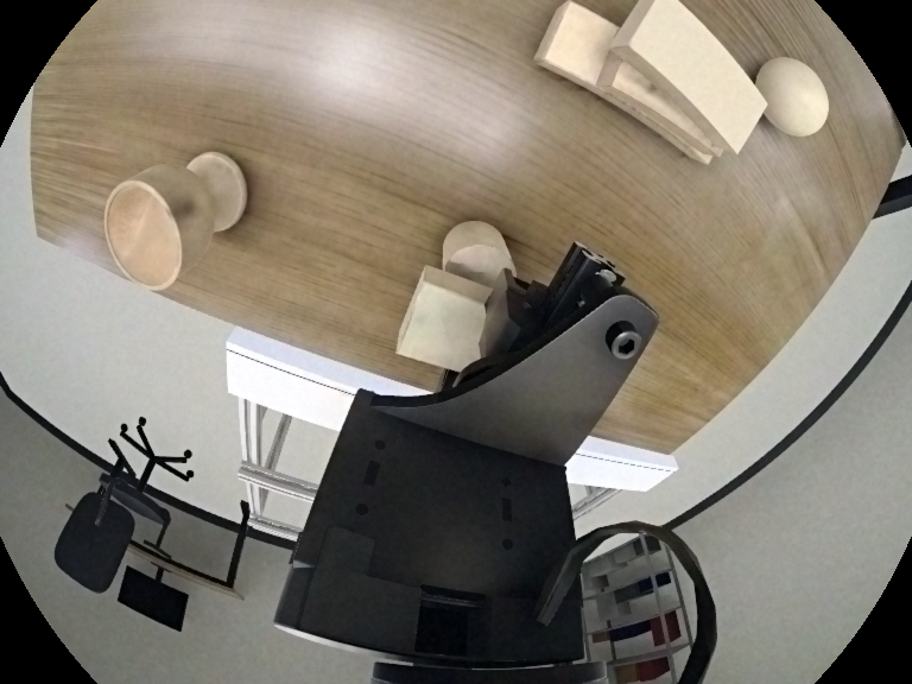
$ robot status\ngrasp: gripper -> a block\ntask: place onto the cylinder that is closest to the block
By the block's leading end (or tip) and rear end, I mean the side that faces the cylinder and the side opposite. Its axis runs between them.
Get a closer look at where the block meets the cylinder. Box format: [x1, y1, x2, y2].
[350, 220, 580, 450]
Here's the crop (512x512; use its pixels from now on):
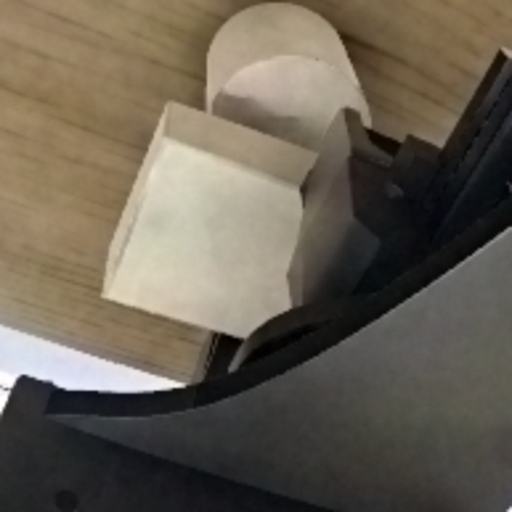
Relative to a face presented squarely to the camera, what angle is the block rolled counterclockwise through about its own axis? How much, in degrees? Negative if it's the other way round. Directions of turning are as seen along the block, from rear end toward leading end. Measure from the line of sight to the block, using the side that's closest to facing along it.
-34
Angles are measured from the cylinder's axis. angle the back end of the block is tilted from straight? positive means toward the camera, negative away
+3°
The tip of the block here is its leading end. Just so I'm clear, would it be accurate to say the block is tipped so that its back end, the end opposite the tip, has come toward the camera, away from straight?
Yes
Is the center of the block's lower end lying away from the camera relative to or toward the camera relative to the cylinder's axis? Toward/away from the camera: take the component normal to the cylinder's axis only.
away
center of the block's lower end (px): (305, 233)
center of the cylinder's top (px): (290, 131)
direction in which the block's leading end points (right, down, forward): [-0.02, -0.59, 0.81]
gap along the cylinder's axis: 14.2 mm
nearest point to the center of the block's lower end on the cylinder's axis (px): (297, 173)
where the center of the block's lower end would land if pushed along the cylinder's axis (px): (298, 189)
